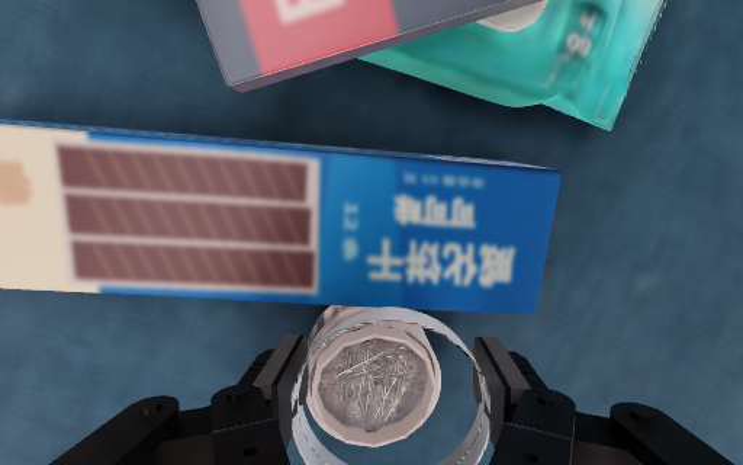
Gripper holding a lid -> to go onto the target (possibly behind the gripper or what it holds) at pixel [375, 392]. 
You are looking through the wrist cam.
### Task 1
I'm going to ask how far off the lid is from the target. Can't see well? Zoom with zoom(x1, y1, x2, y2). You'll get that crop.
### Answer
zoom(130, 45, 550, 465)
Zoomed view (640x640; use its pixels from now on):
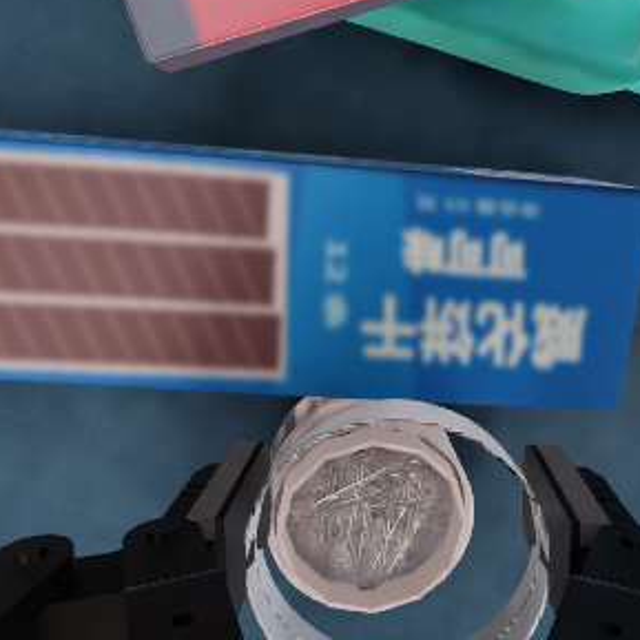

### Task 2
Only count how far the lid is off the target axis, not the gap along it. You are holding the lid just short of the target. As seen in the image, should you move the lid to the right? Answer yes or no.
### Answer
No

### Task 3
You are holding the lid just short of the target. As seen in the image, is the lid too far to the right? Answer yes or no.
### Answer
Yes

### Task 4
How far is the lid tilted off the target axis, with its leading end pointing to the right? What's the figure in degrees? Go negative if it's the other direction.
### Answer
7

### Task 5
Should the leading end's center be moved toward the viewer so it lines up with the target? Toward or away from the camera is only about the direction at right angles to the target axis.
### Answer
No

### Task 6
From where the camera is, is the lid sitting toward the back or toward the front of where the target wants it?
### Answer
front

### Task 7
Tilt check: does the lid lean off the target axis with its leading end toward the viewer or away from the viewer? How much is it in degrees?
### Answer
6 deg away

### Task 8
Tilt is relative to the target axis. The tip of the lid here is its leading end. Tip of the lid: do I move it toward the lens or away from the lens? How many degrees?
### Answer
Toward the lens, 6°

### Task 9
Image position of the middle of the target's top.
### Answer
(373, 529)

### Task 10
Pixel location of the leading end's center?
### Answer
(395, 531)

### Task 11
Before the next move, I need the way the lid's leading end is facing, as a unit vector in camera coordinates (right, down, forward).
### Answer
[0.04, -0.15, 0.99]

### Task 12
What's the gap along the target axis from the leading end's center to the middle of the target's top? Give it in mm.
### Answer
33.1 mm

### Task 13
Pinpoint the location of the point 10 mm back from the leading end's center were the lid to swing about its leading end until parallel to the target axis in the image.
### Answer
(403, 560)

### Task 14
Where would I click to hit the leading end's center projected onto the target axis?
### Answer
(391, 618)

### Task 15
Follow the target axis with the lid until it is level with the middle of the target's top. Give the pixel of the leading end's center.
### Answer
(376, 456)
